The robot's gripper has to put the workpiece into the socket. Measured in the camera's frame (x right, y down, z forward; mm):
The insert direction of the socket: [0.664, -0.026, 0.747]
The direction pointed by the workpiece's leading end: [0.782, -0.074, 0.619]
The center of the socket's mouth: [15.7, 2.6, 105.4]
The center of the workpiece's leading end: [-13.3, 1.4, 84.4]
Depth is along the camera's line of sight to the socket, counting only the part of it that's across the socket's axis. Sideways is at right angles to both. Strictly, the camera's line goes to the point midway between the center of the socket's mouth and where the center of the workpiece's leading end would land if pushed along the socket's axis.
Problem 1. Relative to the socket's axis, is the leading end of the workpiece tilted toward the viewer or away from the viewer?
Toward

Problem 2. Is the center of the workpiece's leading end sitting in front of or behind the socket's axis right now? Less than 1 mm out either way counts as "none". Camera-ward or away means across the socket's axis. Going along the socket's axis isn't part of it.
Behind

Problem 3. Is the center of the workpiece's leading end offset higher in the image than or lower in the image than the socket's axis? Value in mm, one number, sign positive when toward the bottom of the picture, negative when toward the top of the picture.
-3

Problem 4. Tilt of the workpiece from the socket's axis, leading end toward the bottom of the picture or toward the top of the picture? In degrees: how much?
Up, 2.2°
